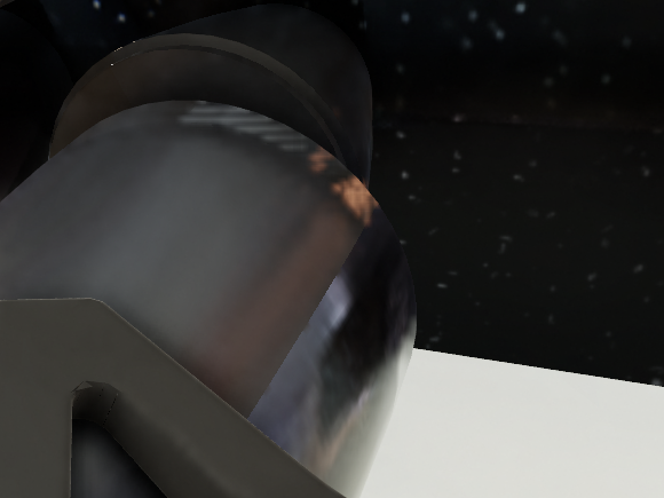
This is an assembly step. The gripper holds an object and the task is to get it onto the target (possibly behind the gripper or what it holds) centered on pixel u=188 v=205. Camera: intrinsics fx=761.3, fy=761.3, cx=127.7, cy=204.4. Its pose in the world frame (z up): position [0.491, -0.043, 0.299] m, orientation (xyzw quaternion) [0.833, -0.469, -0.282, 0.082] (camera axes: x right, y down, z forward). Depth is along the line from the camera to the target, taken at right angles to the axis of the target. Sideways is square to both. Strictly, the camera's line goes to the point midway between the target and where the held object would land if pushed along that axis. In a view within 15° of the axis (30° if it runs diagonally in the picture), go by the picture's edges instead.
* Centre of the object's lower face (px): (203, 294)
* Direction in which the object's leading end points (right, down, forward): [0.43, -0.39, 0.82]
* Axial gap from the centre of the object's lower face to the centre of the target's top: 25.9 mm
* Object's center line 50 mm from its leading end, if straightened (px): (105, 452)
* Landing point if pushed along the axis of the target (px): (237, 240)
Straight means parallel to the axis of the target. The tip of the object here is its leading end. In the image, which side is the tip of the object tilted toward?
Right
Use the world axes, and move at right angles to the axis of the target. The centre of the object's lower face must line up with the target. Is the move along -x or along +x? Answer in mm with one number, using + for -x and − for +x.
-0.6
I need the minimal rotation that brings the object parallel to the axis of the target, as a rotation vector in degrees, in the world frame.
[2, 1, 0]
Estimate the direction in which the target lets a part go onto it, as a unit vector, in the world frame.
[0.00, 0.00, -1.00]
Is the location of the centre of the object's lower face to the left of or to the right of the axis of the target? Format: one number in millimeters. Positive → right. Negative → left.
+14.5
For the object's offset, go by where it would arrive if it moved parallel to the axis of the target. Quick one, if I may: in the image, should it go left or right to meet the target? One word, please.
left
